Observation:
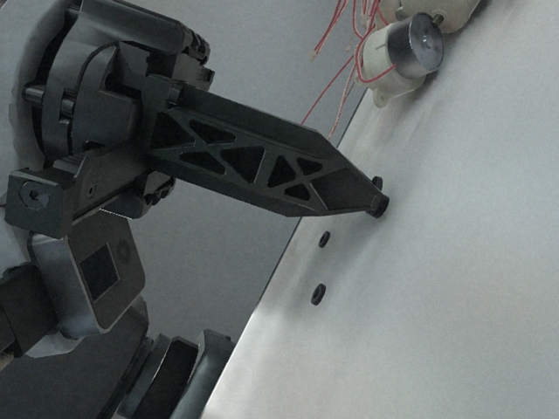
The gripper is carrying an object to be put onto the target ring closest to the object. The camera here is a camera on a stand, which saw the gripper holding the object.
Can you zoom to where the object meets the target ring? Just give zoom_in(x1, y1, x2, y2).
zoom_in(340, 130, 440, 230)
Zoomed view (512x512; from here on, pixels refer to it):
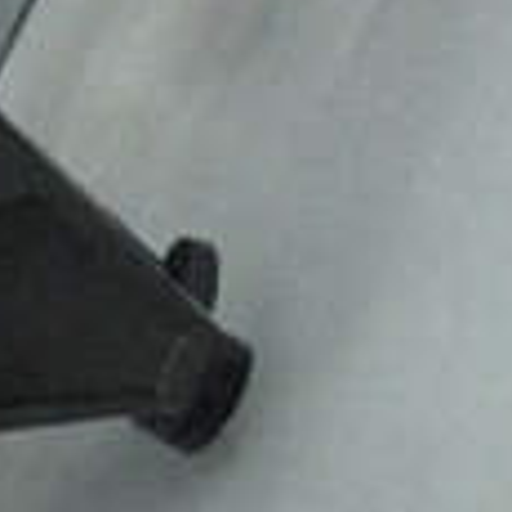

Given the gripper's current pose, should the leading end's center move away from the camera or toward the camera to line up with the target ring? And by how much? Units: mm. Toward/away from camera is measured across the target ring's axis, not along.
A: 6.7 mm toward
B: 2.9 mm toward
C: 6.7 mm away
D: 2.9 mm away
C

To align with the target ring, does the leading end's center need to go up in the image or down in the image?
down

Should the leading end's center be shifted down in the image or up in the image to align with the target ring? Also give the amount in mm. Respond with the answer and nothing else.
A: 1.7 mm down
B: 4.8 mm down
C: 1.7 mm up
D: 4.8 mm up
B

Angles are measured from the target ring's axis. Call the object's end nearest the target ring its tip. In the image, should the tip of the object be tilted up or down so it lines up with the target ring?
down

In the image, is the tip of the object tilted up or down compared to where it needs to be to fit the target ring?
up

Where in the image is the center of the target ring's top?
(163, 370)

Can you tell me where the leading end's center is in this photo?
(193, 309)

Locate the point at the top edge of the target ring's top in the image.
(197, 313)

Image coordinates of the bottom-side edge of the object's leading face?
(173, 375)

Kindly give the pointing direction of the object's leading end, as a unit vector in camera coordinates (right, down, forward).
[0.97, 0.25, 0.05]

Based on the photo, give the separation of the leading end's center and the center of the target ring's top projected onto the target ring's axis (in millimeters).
2.3 mm

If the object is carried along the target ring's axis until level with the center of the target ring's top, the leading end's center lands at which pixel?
(222, 325)

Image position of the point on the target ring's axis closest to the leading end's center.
(136, 355)
